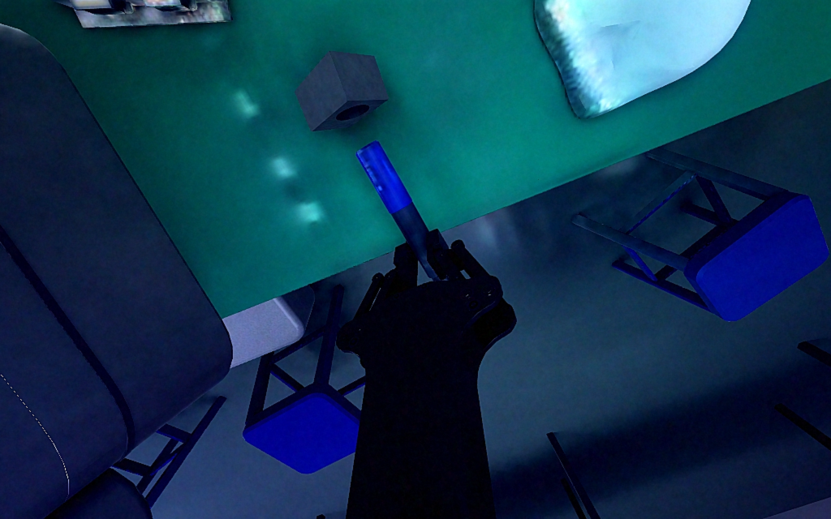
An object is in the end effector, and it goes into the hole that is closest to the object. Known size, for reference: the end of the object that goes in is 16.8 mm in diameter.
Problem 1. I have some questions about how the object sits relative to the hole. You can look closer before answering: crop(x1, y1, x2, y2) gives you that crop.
crop(270, 40, 460, 230)
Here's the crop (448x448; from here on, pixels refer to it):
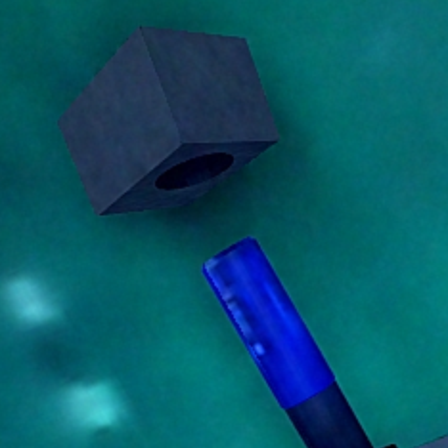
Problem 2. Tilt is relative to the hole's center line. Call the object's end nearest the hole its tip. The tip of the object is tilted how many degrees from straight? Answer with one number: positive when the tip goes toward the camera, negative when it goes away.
+6°
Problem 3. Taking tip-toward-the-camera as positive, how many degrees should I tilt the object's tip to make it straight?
-6 degrees
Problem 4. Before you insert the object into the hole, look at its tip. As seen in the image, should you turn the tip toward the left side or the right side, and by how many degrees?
The right side, 10 degrees
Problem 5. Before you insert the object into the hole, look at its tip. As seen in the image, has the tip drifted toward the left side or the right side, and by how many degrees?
The left side, 10 degrees
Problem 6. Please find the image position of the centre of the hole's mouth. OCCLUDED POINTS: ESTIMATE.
[195, 172]
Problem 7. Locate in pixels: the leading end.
[226, 250]
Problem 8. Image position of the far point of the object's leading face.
[226, 253]
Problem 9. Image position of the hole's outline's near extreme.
[190, 159]
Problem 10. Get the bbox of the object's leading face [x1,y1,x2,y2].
[198, 234, 253, 267]
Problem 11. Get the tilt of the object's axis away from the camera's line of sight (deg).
86
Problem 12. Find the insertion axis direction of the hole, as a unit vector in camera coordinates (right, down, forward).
[-0.34, -0.91, -0.23]
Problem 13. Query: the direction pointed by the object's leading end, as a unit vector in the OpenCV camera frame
[-0.49, -0.81, -0.33]
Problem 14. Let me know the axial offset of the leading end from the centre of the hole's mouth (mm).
19
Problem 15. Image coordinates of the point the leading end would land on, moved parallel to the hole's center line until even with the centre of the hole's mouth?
[197, 173]
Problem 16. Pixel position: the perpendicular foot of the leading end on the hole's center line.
[224, 250]
